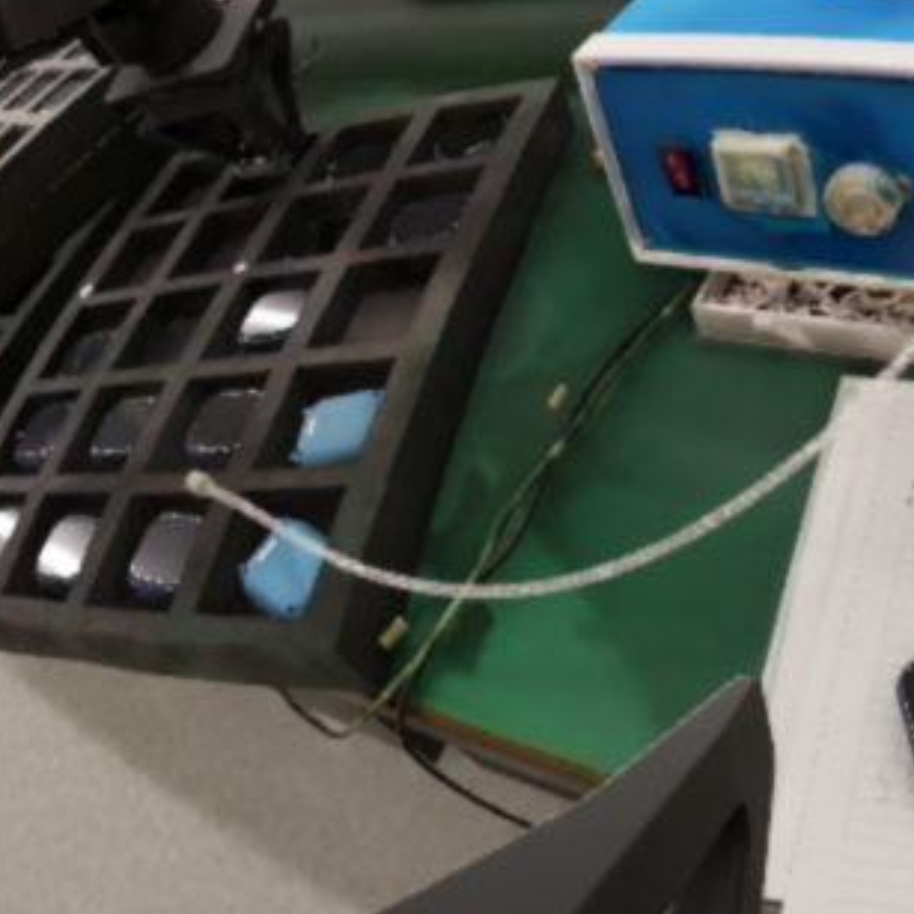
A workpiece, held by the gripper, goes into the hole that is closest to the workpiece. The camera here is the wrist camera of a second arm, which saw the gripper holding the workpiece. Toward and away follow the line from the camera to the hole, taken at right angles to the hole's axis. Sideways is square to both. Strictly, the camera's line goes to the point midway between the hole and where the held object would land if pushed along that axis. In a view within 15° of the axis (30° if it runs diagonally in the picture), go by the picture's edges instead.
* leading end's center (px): (275,160)
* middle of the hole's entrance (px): (268,166)
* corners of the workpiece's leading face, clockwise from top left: (265,146), (308,139), (285,174), (242,180)
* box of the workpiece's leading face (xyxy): [242, 139, 308, 180]
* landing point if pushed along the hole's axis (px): (277,164)
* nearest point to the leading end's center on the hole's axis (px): (266,162)
